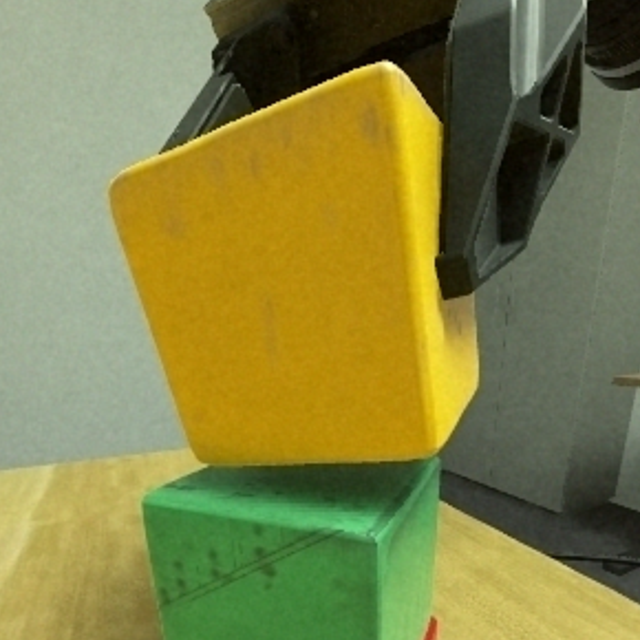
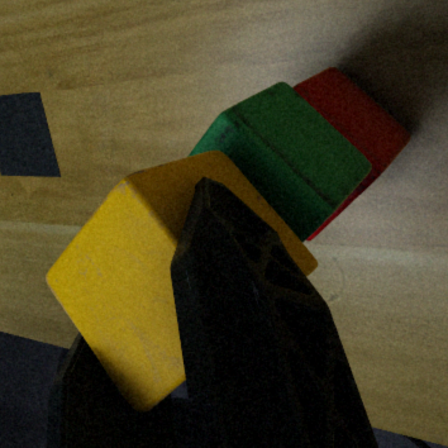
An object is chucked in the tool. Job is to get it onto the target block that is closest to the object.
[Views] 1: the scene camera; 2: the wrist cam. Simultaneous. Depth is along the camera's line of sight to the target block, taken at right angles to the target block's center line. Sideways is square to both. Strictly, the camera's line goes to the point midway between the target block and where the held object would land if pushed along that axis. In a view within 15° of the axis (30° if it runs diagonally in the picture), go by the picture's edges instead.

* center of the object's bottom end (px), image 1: [351, 424]
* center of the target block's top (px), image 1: [308, 470]
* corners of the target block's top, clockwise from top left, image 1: [132, 494], [270, 437], [443, 453], [380, 535]
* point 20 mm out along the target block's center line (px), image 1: [303, 354]
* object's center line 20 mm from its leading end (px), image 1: [330, 307]
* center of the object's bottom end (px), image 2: [224, 247]
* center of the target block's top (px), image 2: [233, 207]
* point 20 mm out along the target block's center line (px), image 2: [194, 238]
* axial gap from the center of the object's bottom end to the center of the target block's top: 7.5 mm
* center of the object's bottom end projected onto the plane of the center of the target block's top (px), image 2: [238, 235]
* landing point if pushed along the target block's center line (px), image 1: [352, 464]
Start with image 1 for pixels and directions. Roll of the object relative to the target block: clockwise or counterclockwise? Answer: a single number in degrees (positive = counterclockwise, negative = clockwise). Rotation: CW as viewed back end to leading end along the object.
-0.9
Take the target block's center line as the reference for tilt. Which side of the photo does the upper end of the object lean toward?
The left.
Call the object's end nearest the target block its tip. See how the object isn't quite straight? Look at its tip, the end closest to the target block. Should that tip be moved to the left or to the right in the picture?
Left
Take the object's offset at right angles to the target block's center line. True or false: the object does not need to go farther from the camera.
True
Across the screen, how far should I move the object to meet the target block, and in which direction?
8.0 mm to the left
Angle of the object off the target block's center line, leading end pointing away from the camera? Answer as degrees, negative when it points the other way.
2.3
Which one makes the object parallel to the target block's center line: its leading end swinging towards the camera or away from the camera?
towards
